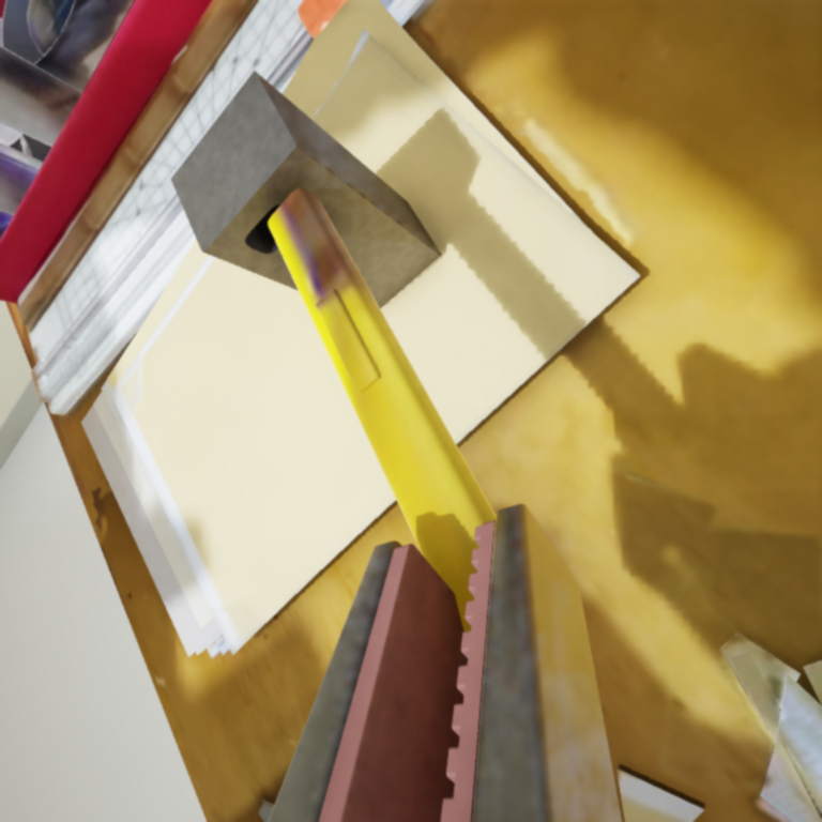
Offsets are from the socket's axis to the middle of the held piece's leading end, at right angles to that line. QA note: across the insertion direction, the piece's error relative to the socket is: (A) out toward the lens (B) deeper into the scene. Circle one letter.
A
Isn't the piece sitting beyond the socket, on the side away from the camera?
No
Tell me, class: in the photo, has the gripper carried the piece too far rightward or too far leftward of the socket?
It has carried it too far rightward.
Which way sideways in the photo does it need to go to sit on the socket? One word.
left
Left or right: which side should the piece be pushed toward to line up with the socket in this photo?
left
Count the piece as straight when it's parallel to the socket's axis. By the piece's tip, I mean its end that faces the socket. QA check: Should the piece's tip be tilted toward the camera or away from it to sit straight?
The tip should be tilted 7° toward the camera.
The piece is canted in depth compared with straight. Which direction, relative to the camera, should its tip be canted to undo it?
Toward the camera
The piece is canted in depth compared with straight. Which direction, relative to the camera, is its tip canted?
Away from the camera
